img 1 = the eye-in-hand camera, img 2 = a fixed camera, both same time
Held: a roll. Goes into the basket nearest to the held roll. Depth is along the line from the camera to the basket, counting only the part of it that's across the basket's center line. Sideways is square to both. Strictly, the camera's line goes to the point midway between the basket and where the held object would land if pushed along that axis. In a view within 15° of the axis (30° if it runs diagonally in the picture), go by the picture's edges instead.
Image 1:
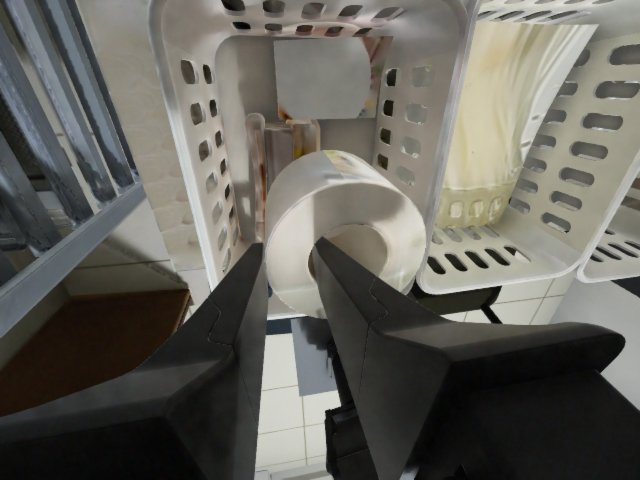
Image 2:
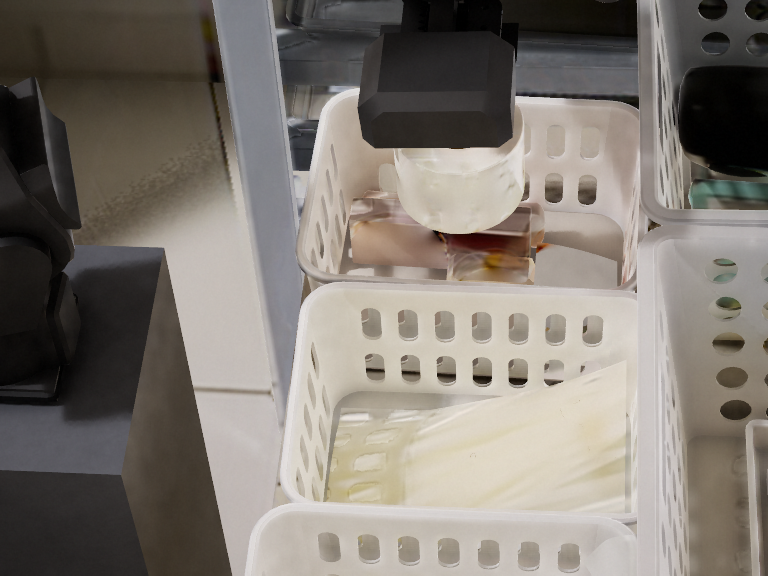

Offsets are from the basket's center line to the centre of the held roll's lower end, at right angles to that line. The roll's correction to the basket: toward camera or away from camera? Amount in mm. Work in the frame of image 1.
Toward camera, 7.8 mm.
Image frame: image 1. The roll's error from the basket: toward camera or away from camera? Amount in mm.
Away from camera, 7.8 mm.
